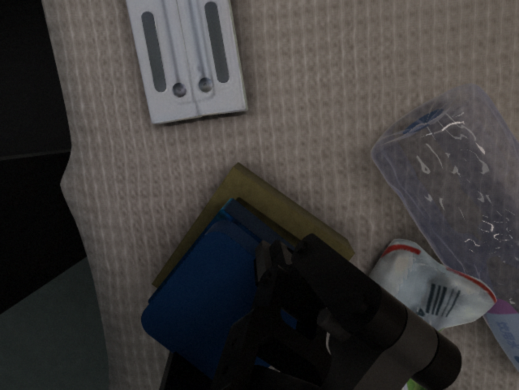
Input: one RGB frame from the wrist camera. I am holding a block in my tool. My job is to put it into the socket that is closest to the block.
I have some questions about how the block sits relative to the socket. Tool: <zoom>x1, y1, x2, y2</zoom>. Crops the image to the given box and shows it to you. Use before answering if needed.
<zoom>70, 70, 390, 390</zoom>
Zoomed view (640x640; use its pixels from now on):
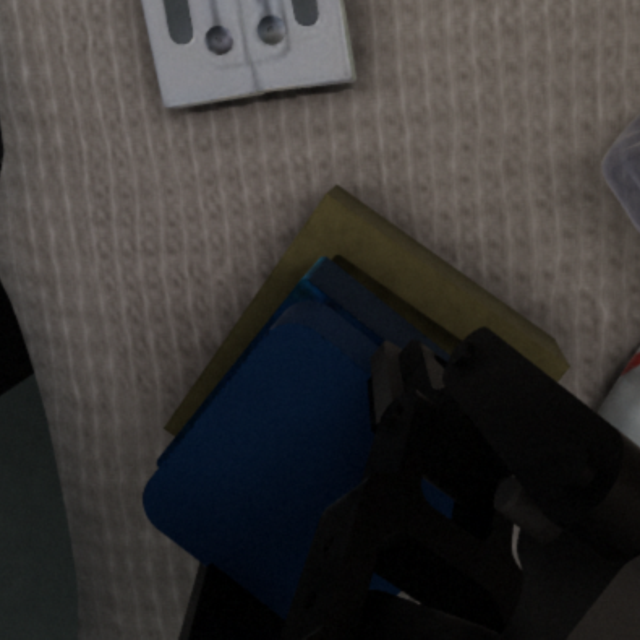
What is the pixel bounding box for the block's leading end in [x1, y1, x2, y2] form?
[194, 253, 493, 543]
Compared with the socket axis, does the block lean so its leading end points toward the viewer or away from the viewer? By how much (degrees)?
Away, 1 degree
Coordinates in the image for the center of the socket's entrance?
[363, 396]
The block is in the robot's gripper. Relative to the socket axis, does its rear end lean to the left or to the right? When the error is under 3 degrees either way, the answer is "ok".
ok
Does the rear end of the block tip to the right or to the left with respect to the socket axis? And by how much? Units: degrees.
Left, 1 degree
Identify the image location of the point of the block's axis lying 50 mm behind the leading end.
[316, 477]
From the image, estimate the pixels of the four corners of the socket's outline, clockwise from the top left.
[336, 252], [511, 375], [388, 532], [220, 417]
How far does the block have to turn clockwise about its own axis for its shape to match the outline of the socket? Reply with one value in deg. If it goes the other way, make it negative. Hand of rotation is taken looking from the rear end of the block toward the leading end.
-3
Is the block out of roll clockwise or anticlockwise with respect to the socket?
Clockwise
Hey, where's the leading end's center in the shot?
[341, 402]
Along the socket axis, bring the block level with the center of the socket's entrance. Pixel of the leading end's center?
[344, 392]
